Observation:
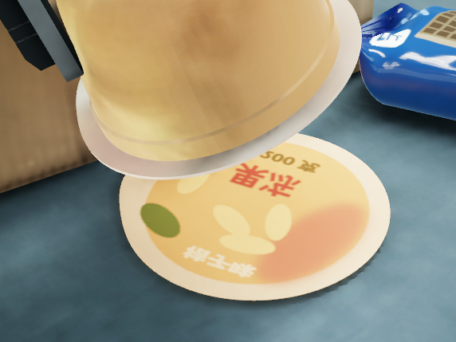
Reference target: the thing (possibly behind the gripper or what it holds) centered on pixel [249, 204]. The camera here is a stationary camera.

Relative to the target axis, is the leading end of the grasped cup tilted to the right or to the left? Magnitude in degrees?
18° right
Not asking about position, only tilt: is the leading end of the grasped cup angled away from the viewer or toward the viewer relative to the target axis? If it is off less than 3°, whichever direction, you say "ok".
Away
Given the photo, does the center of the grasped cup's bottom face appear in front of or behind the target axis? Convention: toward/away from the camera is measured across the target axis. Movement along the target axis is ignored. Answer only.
In front
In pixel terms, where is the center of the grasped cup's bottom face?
[209, 70]
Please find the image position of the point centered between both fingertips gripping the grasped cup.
[185, 4]
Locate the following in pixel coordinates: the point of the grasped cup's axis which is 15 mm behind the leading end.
[190, 31]
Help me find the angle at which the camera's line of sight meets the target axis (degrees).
51
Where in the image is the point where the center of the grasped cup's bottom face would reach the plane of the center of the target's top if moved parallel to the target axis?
[217, 210]
